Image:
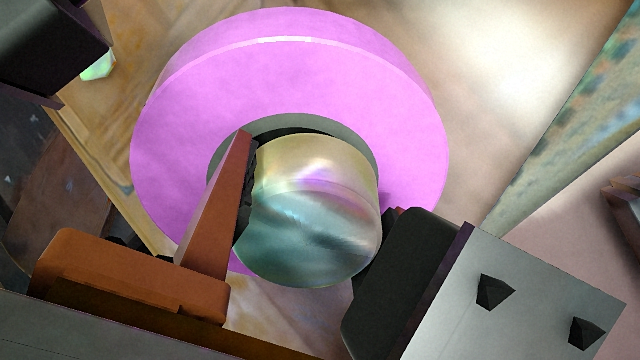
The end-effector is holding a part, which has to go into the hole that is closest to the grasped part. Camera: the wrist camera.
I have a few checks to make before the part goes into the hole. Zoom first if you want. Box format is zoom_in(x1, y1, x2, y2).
zoom_in(130, 50, 440, 360)
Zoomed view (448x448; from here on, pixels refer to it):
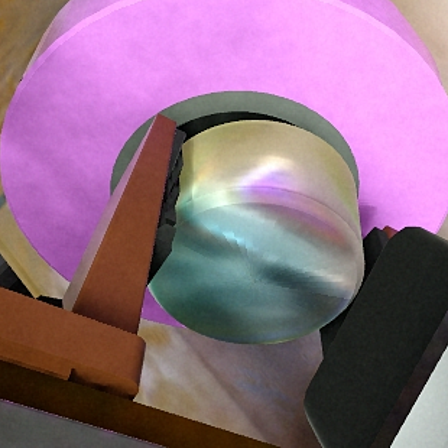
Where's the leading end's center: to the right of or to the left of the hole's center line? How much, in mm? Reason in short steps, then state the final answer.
Leading end at [255, 206], hole at [236, 200]
Gap along the axis ≈ 3.5 mm
Pushed straight in, it lands at [255, 196]
Its miss has a component of 19.3 px to the right
Scale that way ≈ 4.21 px/mm
Offset = 19.3 / 4.21 = 4.6 mm
So: 4.6 mm right
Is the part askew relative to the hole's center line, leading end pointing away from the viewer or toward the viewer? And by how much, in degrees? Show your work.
If it were straight, the part would be seen about 43° from end-on
It's seen about 42° from end-on
Its back end leans 43 - 42 = 1° toward the viewer, so its leading end points away from the viewer
So: 1° away
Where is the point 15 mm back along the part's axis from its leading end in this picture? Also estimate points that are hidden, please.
[253, 253]
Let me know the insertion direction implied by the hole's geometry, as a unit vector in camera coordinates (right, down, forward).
[-0.06, -0.66, 0.75]
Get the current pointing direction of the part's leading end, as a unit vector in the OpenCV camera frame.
[0.01, -0.65, 0.76]
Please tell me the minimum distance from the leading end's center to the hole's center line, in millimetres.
4.7
